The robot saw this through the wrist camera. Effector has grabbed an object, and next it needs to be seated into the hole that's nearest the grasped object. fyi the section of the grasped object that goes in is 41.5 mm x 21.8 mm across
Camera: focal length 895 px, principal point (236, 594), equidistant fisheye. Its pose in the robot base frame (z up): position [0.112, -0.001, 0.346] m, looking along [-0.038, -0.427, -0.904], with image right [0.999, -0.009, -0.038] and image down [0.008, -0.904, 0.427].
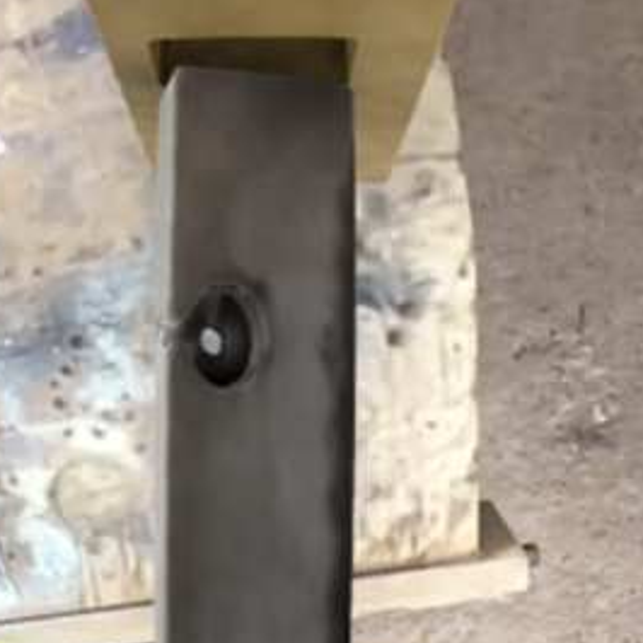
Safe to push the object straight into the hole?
No. Tilt the object's tail end 4° nearer to the camera, pivoting on its leading end. Twist it 15° anticlockwise, as seen from its tail end. Shift the object 9.7 mm nearer to the camera. Then push it straight in.

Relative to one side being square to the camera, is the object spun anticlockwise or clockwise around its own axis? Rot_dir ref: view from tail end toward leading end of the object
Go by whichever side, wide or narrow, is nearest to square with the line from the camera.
Clockwise

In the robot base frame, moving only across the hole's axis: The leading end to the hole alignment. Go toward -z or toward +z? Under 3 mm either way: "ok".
+z

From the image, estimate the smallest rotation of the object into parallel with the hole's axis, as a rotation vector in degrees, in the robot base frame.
[-4, 0, 0]

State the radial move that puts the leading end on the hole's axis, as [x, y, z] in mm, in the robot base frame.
[0.3, 3.1, 9.2]

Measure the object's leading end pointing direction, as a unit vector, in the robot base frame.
[0.00, 0.97, -0.25]

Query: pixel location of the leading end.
(252, 85)

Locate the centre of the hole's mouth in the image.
(253, 62)

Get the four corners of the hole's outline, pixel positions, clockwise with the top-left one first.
(145, 39), (358, 38), (349, 86), (159, 87)

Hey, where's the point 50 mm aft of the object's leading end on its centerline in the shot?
(253, 292)

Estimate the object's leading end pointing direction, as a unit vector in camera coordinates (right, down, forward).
[0.00, -0.98, -0.18]

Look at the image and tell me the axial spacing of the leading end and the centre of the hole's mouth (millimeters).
1.3 mm

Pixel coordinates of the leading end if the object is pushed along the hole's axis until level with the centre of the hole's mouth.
(252, 80)
